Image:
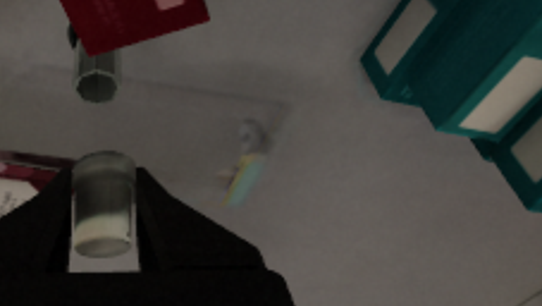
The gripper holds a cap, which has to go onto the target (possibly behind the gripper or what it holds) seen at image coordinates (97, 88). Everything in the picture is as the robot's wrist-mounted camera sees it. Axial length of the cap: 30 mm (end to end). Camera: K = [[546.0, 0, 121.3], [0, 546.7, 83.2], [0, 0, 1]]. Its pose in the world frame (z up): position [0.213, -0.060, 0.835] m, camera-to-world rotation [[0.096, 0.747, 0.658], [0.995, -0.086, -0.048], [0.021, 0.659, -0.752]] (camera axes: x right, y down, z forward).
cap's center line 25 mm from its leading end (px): (103, 235)
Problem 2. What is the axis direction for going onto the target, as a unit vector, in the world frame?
[0.00, 0.00, -1.00]
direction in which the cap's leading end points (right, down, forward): [-0.01, -0.79, 0.61]
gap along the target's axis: 20.2 mm
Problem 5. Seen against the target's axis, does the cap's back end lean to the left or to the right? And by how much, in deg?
0°
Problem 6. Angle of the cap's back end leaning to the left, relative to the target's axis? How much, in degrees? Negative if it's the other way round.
0
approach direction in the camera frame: [-0.02, -0.66, 0.75]
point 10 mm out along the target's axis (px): (96, 107)
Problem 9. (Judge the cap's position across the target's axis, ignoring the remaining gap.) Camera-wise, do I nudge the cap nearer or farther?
nearer
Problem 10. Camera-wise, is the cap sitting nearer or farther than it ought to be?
farther
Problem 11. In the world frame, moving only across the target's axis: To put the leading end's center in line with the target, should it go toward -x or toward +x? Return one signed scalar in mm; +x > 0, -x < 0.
-17.9
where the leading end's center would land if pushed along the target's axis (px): (104, 123)
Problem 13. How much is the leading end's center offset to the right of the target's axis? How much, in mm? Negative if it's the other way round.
2.9
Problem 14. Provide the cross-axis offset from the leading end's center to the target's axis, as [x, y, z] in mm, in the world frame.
[-17.9, -0.5, 0.0]
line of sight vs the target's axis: 42°
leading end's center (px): (104, 165)
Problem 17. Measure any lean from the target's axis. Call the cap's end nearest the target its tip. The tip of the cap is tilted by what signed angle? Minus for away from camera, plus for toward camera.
+11°
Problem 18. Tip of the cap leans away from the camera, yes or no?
No
